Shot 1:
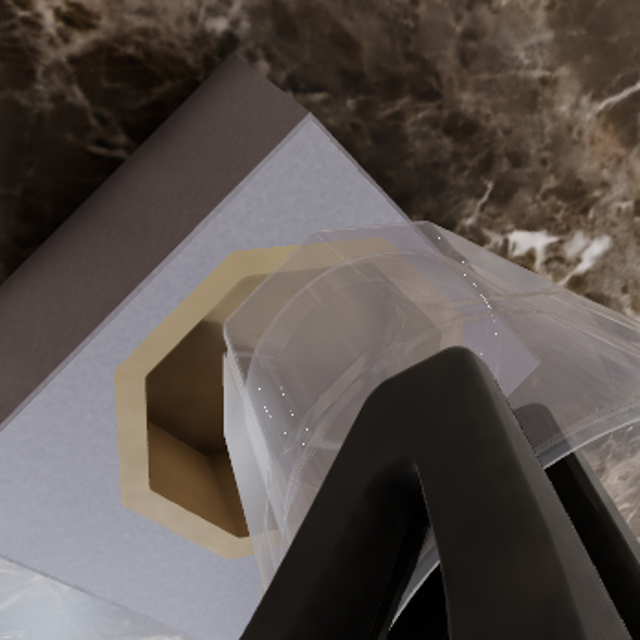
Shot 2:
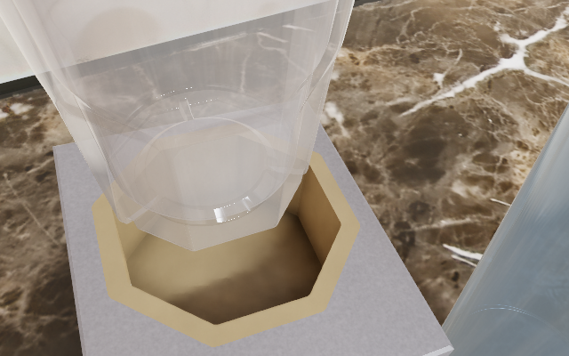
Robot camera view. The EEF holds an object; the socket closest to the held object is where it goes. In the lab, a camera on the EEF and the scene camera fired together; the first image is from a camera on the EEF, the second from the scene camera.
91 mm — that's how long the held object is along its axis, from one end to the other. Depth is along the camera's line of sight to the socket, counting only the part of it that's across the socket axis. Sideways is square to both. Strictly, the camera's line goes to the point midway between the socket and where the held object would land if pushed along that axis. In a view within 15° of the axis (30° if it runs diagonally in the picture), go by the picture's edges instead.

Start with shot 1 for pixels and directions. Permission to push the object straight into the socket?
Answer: No. Tilt the object's tail end 3.4° away from the viewer, pivoting on its leading end. Shift the object 17.1 mm to the left and 5.7 mm away from the viewer. Then push it straight in.
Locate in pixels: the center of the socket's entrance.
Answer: (303, 406)
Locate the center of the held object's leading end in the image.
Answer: (362, 356)
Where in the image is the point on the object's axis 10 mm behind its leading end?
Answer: (380, 377)
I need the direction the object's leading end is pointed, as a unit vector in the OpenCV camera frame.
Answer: [-0.42, -0.36, 0.83]
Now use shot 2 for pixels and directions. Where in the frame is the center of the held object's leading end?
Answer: (207, 166)
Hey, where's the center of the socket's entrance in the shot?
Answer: (228, 216)
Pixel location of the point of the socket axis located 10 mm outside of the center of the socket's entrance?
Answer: (228, 197)
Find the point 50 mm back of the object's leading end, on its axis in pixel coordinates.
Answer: (191, 39)
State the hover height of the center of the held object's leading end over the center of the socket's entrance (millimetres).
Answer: 5.0 mm
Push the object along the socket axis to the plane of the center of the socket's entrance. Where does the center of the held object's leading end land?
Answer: (207, 176)
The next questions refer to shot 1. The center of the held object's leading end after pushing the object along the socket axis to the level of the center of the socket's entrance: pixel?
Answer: (354, 345)
